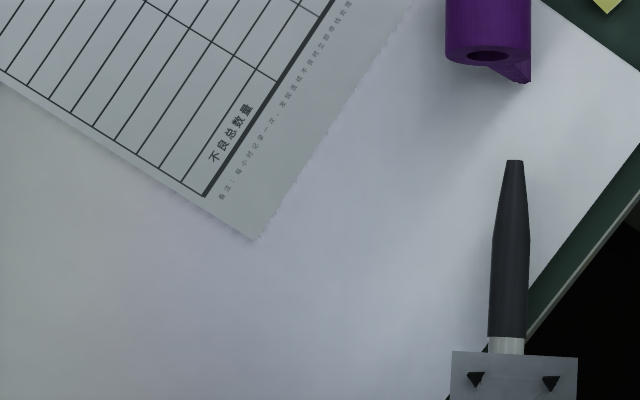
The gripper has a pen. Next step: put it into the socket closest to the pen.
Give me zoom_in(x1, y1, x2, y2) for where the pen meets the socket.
zoom_in(300, 0, 640, 340)
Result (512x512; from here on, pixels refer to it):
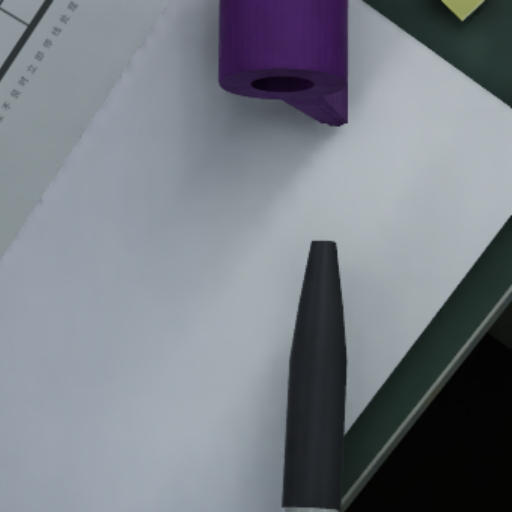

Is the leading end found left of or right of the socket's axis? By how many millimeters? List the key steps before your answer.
Leading end at (323, 240), socket at (282, 84)
Gap along the axis ≈ 30.2 mm
Pushed straight in, it lands at (324, 79)
Its miss has a component of 42.3 px right
Scale that way ≈ 5.42 px/mm
Offset = 42.3 / 5.42 = 7.8 mm
So: right, 7.8 mm

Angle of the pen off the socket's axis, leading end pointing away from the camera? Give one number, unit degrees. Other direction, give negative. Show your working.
Leading end at (323, 240)
30 mm back along its center line: (316, 404)
If it were straight, that would be at (322, 403)
The difference has a component of 1.3 px farther from the camera
At about 0.76 px/mm, that's 1.3 / 0.76 = 1.7 mm
Its tail end leans asin(1.7 / 30) = 3° that way, so its leading end points closer to the camera
So: -3

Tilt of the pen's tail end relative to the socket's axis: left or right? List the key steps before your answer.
Leading end at (323, 240)
30 mm back along its center line: (316, 404)
If it were straight, that would be at (322, 403)
The difference has a component of 6.4 px left
At about 5.54 px/mm, that's 6.4 / 5.54 = 1.2 mm
Its tail end leans asin(1.2 / 30) = 2° that way, so its leading end points right
So: left

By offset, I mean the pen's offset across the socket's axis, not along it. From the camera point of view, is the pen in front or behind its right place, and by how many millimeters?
In front, 3.3 mm

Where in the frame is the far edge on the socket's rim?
(282, 92)

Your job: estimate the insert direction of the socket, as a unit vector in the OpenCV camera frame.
[0.02, -0.98, 0.17]

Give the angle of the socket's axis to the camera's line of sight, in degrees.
76°

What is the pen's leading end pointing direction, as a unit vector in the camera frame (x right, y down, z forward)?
[0.06, -0.99, 0.11]

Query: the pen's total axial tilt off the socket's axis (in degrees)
4°
